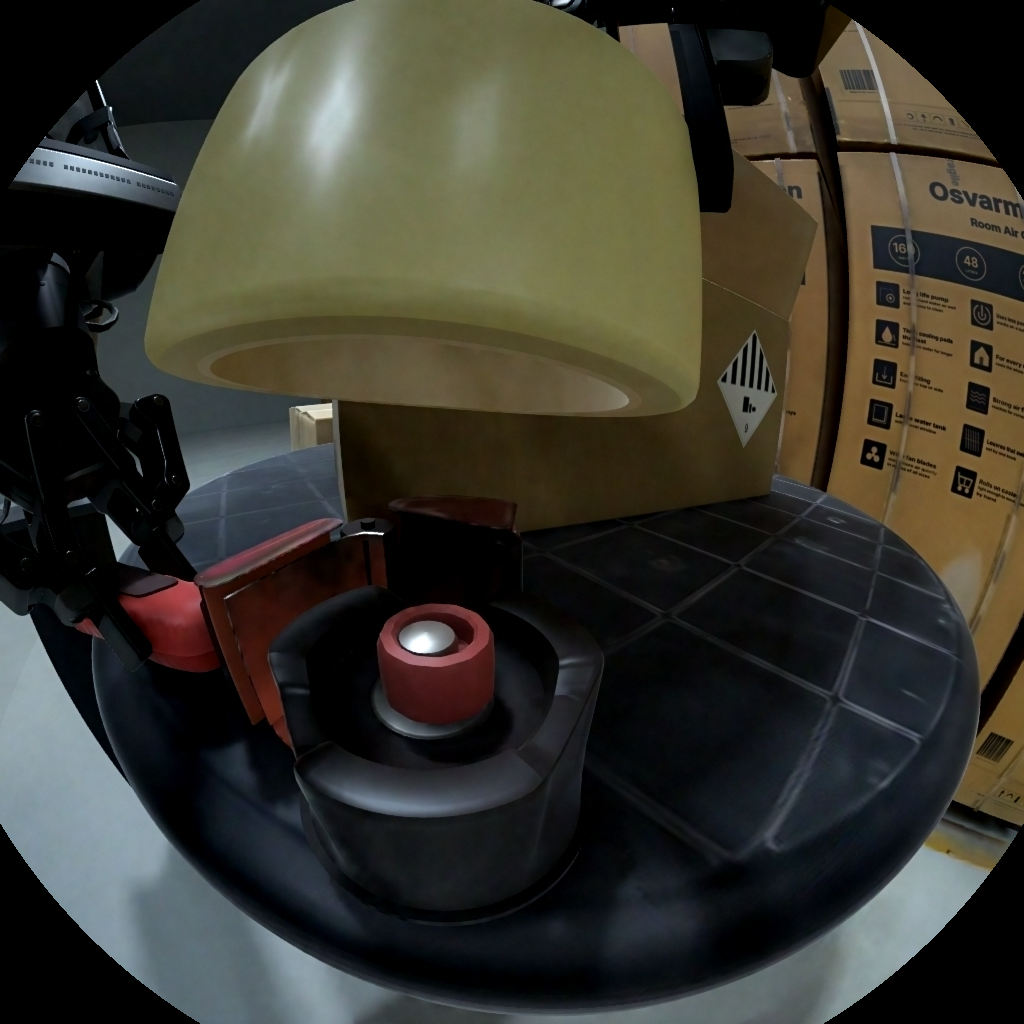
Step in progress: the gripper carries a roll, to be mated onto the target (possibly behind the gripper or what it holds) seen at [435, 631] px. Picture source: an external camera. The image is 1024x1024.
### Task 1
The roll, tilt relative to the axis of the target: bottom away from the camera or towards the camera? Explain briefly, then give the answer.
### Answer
If it were straight, the roll would be seen about 88° from end-on
It's seen about 97° from end-on
Its top leans 97 - 88 = 9° away from the camera, so its bottom points towards the camera
So: towards

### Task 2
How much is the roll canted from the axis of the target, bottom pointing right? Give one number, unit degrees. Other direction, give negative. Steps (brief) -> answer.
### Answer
Bottom at [418, 388]
30 mm back along its center line: [437, 245]
If it were straight, that would be at [425, 236]
The difference has a component of 13.5 px right
At about 5.15 px/mm, that's 13.5 / 5.15 = 2.6 mm
Its top leans asin(2.6 / 30) = 5° that way, so its bottom points left
So: -5

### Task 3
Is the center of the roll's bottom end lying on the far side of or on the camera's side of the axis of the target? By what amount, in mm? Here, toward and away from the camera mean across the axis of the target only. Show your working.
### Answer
Bottom at [418, 388], target at [435, 631]
Gap along the axis ≈ 45.4 mm
Pushed straight on, it lands at [424, 601]
Its miss has a component of 30.3 px away from the camera
Scale that way ≈ 2.58 px/mm
Offset = 30.3 / 2.58 = 11.7 mm
So: far side, 11.7 mm
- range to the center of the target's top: 8.3 cm
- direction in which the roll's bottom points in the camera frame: [-0.09, 0.98, 0.16]
